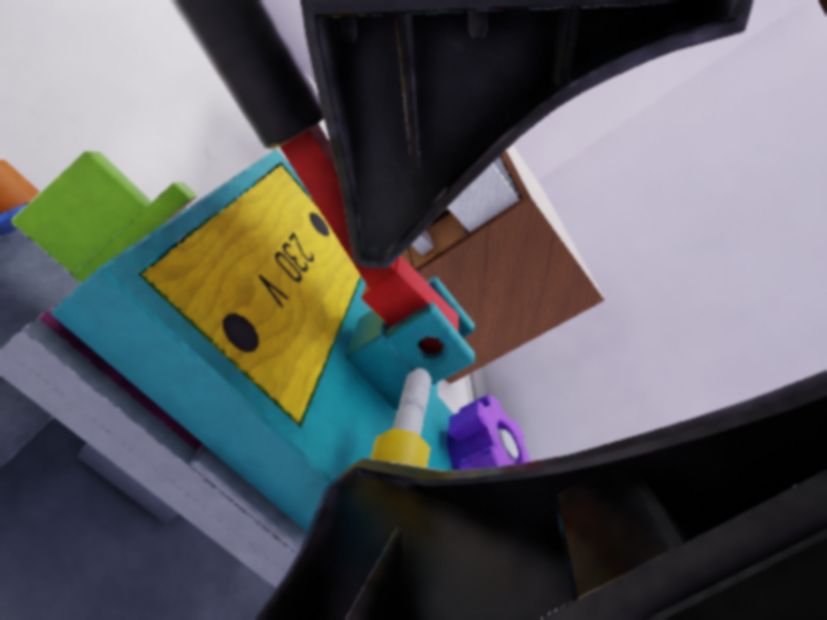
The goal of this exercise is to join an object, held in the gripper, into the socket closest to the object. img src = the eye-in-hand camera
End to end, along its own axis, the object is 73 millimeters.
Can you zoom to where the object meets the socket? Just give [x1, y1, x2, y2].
[330, 300, 510, 480]
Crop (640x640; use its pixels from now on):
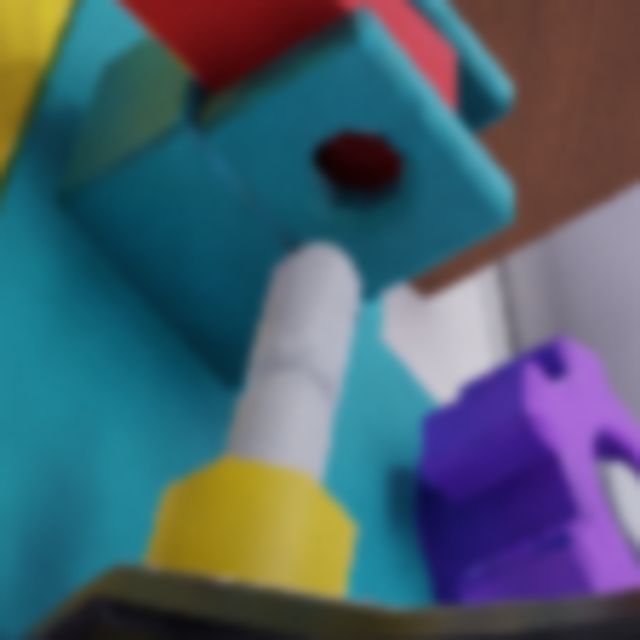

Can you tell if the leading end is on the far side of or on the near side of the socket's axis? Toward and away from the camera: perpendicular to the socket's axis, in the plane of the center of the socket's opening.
Near side

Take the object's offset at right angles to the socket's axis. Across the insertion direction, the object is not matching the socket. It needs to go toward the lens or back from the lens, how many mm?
Back from the lens, 3 mm.

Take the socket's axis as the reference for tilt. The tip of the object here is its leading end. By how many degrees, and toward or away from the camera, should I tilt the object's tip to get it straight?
2 degrees, away from the camera.

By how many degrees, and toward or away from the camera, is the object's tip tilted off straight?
2 degrees, toward the camera.

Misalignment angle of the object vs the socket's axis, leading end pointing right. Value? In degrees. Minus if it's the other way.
3
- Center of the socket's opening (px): (356, 178)
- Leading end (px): (322, 263)
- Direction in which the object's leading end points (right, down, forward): [0.16, -0.50, 0.85]
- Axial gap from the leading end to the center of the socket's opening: 20 mm
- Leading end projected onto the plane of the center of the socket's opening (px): (339, 149)
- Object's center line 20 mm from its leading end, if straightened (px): (301, 404)
